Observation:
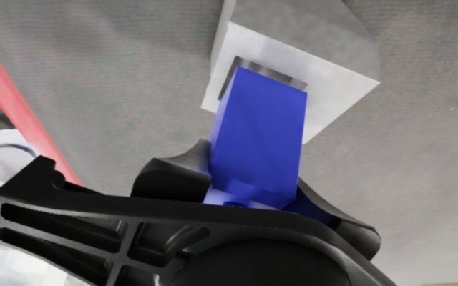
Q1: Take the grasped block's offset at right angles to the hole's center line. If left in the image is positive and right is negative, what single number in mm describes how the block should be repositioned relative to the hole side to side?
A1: +1.6 mm
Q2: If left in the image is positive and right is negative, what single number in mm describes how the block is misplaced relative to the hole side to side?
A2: -1.6 mm
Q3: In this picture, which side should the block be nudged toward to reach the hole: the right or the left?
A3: It should be nudged toward the left.
